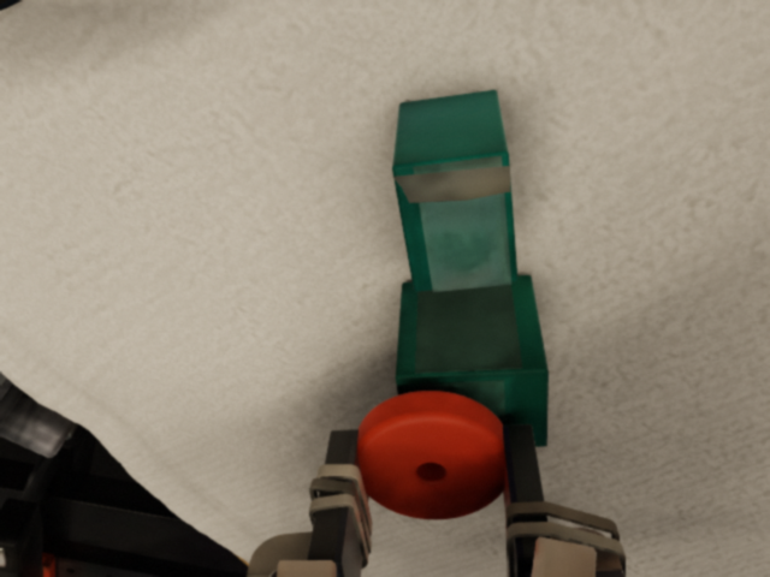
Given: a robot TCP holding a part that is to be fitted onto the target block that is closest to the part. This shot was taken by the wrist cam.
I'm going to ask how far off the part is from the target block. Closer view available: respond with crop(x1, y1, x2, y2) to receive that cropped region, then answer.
crop(230, 207, 600, 577)
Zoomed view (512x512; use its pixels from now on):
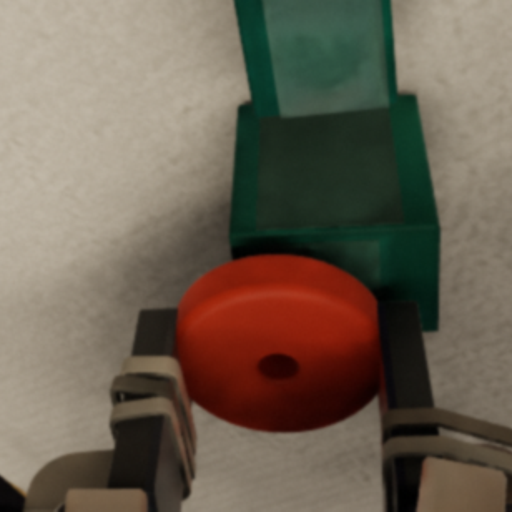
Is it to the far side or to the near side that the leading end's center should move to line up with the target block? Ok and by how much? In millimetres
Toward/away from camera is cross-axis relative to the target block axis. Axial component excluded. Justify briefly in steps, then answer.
Leading end at (279, 326), target block at (336, 290)
Gap along the axis ≈ 4.5 mm
Pushed straight on, it lands at (279, 306)
Its miss has a component of 15.3 px to the far side
Scale that way ≈ 4.01 px/mm
Offset = 15.3 / 4.01 = 3.8 mm
Answer: Near side, 3.8 mm
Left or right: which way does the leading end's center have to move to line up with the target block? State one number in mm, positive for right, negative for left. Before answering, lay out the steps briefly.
Leading end at (279, 326), target block at (336, 290)
Gap along the axis ≈ 4.5 mm
Pushed straight on, it lands at (279, 306)
Its miss has a component of 57.4 px left
Scale that way ≈ 5.77 px/mm
Offset = 57.4 / 5.77 = 9.9 mm
Answer: 9.9
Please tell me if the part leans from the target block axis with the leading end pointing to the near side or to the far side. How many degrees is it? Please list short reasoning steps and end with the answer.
If it were straight, the part would be seen about 48° from end-on
It's seen about 48° from end-on
Its back end leans 48 - 48 = 0°
Answer: 0°
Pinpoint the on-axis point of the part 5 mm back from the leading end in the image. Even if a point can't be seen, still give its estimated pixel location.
(278, 348)
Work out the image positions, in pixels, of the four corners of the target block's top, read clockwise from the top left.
(229, 239), (439, 230), (437, 338), (244, 344)
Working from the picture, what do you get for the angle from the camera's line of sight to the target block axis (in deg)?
46°
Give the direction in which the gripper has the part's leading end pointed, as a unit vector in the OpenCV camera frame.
[0.07, -0.58, 0.81]
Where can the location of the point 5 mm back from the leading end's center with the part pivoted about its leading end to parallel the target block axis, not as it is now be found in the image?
(279, 348)
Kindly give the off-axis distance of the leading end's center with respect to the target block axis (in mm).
10.7 mm
